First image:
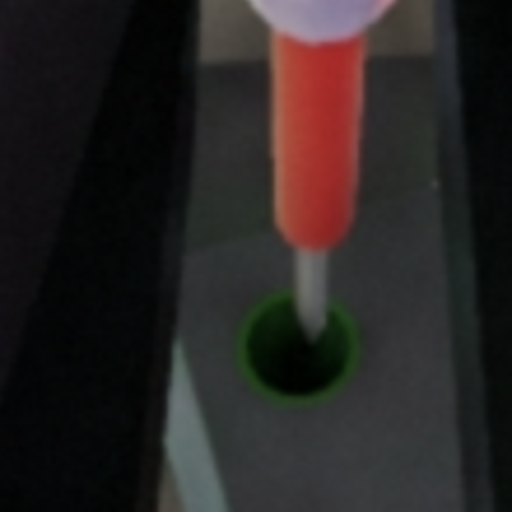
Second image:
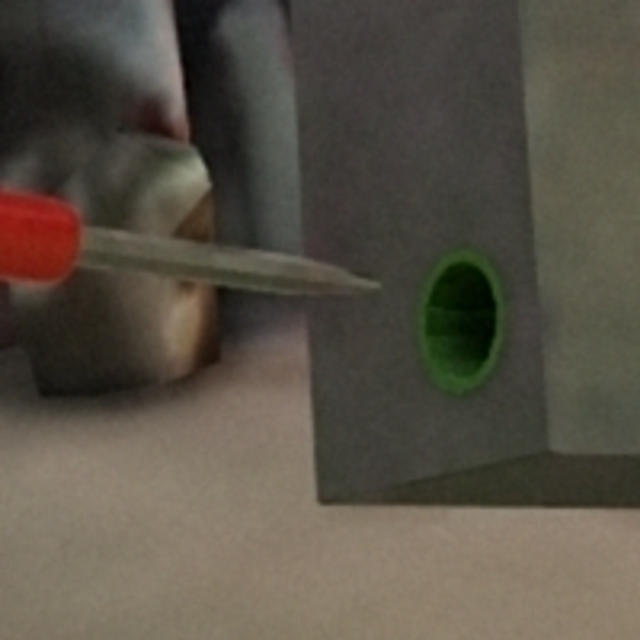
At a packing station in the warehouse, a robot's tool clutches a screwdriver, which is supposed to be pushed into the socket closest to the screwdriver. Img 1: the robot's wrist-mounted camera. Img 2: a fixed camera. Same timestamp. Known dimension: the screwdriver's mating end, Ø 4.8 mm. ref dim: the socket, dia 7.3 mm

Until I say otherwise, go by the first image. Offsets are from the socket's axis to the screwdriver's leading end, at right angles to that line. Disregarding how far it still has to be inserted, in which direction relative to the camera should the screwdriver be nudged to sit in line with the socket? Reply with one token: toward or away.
away
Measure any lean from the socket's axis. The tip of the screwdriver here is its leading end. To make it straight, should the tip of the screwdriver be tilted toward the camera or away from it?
The tip should be tilted 3° toward the camera.
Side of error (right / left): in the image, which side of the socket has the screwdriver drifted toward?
Right
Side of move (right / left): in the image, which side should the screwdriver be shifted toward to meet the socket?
Left
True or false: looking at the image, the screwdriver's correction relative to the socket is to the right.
False
